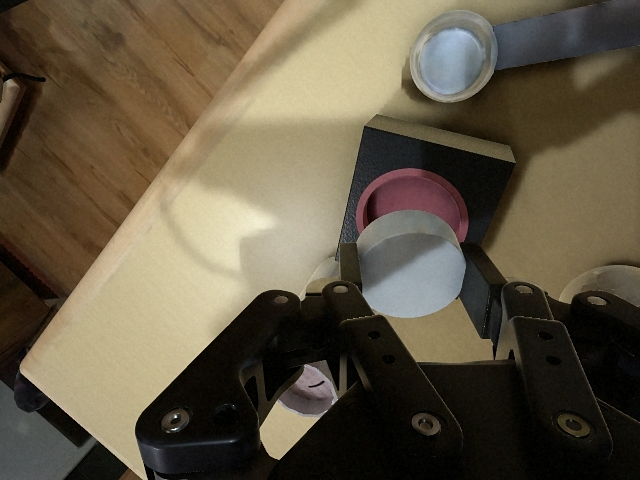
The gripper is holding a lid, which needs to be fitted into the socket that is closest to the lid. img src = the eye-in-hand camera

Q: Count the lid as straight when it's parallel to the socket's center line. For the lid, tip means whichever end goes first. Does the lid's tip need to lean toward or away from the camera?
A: It needs to lean away from the camera.
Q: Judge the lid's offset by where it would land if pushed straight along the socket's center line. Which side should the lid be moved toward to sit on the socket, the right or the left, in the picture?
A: left
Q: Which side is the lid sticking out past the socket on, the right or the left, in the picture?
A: right
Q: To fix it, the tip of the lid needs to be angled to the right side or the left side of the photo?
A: It needs to be angled to the right side.
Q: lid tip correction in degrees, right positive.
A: 15.8
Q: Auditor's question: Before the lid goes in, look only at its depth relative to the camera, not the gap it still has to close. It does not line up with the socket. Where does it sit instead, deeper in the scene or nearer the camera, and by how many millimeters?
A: Nearer the camera, 4 mm
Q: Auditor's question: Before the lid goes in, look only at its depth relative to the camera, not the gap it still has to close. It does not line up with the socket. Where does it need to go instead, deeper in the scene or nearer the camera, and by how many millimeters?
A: Deeper in the scene, 4 mm
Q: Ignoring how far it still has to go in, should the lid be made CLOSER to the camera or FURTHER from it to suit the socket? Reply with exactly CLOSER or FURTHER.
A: FURTHER
